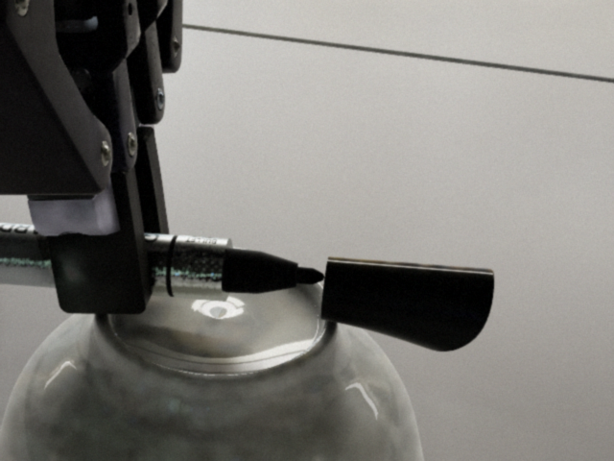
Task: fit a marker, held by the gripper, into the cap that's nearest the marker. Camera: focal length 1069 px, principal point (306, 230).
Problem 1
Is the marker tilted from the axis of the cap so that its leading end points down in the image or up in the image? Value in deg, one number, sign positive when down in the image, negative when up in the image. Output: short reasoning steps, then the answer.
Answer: Leading end at (324, 277)
50 mm back along its center line: (122, 262)
If it were straight, that would be at (122, 253)
The difference has a component of 8.7 px down in the image
At about 4.08 px/mm, that's 8.7 / 4.08 = 2.1 mm
Its tail end leans asin(2.1 / 50) = 2° that way, so its leading end points up in the image
So: -2

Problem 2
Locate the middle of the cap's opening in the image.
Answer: (324, 288)

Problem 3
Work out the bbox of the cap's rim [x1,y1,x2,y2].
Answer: [321, 260, 328, 315]

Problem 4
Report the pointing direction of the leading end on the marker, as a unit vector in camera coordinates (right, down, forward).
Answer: [0.99, 0.07, -0.10]

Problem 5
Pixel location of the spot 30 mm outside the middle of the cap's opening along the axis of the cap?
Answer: (203, 273)

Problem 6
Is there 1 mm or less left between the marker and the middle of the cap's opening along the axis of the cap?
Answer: yes

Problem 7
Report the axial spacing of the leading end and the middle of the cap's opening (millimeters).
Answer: 0.3 mm

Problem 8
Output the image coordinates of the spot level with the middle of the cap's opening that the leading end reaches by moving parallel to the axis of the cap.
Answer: (325, 277)

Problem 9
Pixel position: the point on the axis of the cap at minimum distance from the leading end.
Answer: (323, 287)
